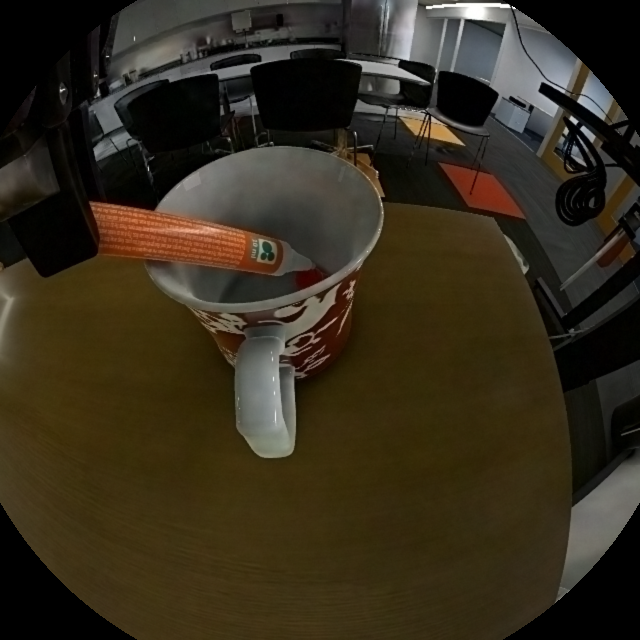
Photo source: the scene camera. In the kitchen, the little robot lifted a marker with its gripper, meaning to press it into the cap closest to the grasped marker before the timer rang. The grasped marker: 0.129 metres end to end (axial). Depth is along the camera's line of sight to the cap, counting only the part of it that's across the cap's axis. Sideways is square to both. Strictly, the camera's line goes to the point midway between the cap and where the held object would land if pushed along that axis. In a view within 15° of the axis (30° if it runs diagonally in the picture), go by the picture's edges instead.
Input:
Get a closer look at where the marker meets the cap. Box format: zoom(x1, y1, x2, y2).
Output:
zoom(240, 210, 340, 310)
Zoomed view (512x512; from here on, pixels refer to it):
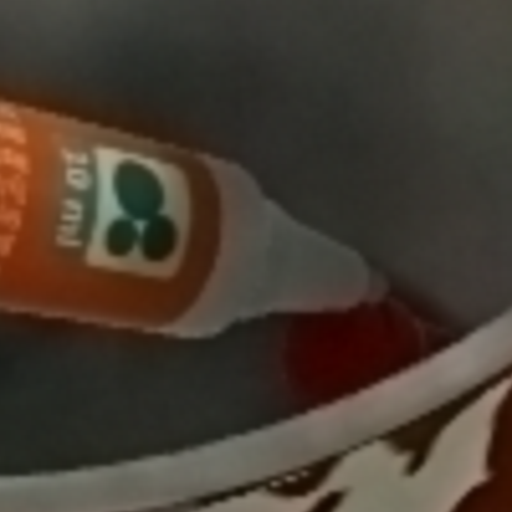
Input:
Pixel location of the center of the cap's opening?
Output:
x=338, y=347
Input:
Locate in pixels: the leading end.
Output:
x=378, y=288
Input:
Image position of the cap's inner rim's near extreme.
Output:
x=382, y=364
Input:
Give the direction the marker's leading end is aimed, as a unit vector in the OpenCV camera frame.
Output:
[0.62, -0.01, 0.78]
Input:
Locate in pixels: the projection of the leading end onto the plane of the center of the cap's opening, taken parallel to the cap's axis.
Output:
x=395, y=294
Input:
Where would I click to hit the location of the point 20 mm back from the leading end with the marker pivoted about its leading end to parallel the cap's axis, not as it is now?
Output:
x=257, y=240
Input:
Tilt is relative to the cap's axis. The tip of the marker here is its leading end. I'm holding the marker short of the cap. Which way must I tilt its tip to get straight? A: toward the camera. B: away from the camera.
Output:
B
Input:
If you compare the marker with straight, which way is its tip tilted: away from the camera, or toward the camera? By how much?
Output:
Toward the camera, 4 degrees
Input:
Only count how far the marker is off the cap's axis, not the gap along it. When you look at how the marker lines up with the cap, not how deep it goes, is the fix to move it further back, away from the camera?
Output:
Yes
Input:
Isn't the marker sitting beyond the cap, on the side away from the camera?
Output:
No
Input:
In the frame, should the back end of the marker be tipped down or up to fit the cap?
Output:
up
